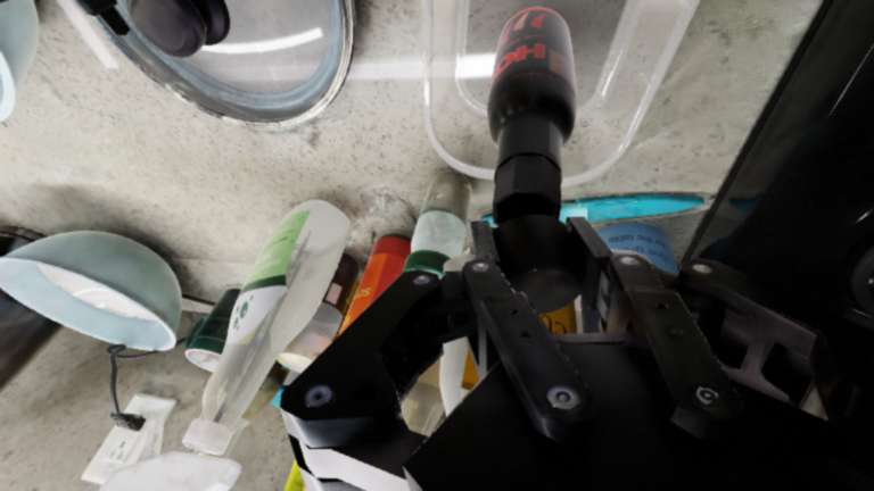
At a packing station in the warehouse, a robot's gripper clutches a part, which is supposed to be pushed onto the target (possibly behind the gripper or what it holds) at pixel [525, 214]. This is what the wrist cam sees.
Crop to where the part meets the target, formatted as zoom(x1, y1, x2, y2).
zoom(410, 120, 600, 310)
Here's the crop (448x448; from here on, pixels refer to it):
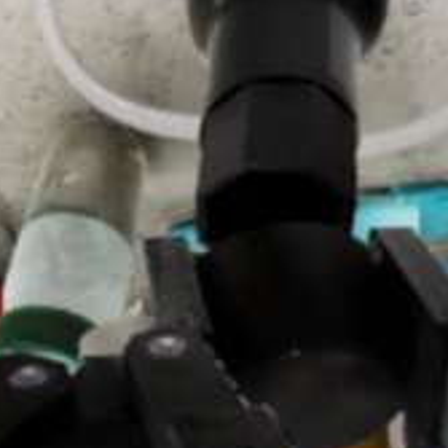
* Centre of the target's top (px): (273, 222)
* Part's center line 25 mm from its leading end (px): (300, 409)
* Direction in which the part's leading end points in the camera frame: [-0.02, -0.77, 0.64]
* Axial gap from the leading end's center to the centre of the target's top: 9 mm
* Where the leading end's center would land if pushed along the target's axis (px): (276, 249)

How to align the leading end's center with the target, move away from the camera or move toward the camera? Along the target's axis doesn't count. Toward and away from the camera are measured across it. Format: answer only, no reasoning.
Toward

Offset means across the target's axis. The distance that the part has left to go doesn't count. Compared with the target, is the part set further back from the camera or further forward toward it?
Further back

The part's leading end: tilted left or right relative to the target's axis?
Left

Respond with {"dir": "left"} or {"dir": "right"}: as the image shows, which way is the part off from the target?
{"dir": "right"}

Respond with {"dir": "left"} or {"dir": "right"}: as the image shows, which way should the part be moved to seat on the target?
{"dir": "left"}
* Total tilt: 11°
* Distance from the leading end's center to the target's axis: 7 mm
